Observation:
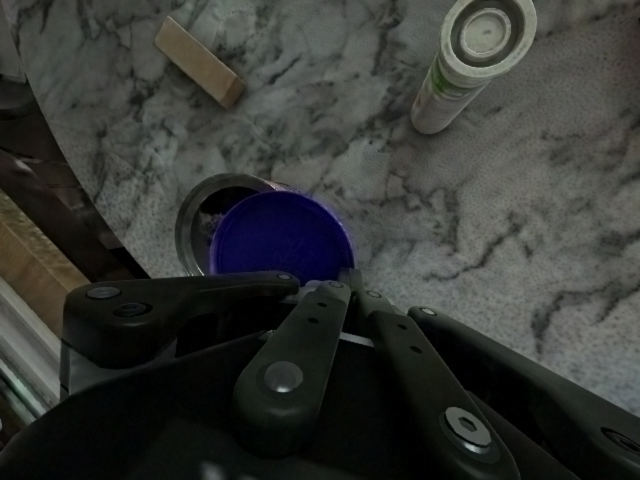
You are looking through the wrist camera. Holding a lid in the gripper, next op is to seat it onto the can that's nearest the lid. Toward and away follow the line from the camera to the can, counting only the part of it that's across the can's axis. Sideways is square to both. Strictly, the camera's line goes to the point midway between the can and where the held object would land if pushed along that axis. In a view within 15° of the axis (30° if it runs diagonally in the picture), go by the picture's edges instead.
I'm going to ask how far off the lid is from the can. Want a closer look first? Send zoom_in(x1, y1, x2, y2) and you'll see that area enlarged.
zoom_in(90, 60, 470, 440)
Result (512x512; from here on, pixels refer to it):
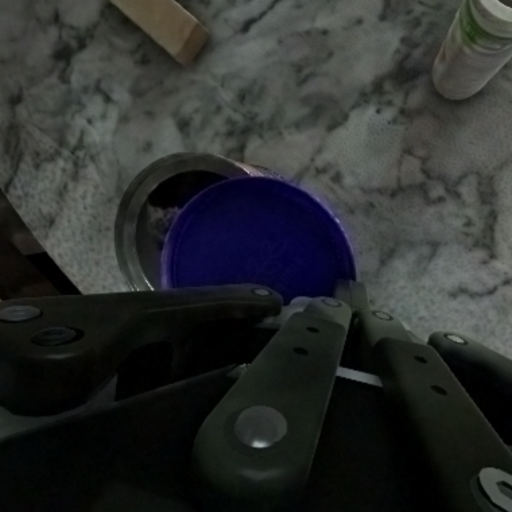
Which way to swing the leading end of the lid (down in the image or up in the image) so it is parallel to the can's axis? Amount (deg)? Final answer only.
up, 2 degrees
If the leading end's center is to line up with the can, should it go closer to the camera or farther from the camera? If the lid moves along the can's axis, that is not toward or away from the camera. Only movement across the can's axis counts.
farther
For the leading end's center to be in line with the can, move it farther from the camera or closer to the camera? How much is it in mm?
farther, 23.8 mm
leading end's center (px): (259, 276)
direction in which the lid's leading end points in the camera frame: [0.20, -0.11, 0.97]
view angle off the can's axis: 31 degrees
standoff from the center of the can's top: 1.7 mm
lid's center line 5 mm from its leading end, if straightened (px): (255, 279)
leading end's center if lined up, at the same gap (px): (192, 246)
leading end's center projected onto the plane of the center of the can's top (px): (260, 275)
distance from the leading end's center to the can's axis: 34.0 mm
